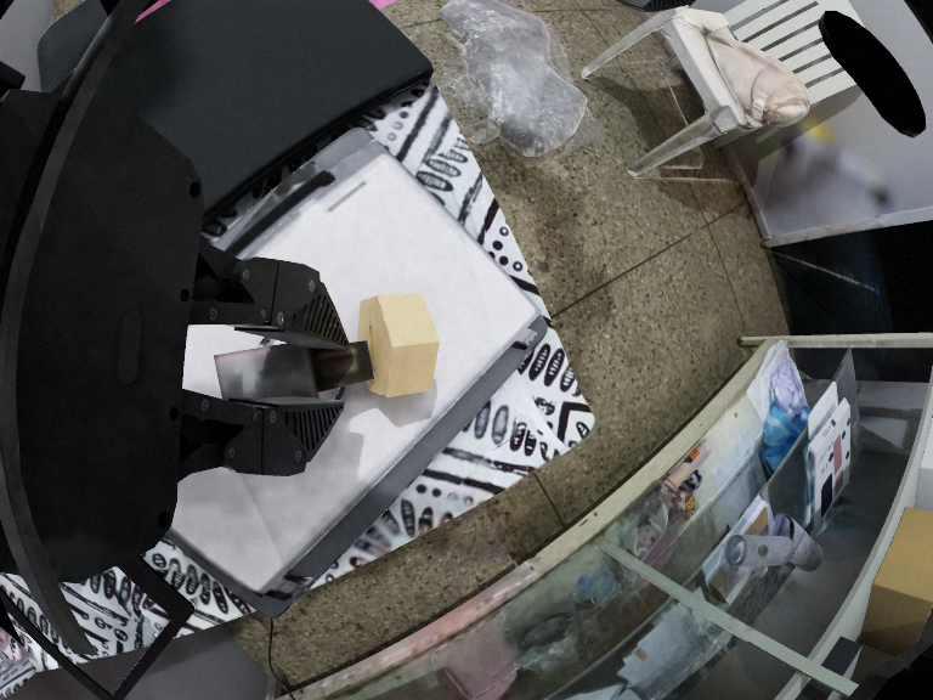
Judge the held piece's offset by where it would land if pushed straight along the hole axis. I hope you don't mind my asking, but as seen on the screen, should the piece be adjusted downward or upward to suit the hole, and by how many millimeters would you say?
Upward, 7.3 mm
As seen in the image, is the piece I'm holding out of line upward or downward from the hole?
downward
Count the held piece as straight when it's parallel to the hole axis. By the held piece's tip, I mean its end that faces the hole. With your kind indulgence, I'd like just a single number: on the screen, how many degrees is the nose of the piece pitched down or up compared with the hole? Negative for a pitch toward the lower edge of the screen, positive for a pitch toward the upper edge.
+3°
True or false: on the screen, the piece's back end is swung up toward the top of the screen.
False
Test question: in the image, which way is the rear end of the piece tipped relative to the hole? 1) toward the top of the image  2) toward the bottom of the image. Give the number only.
2
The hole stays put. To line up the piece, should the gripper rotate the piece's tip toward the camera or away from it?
Rotate the tip 7° toward the camera.
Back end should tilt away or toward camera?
away
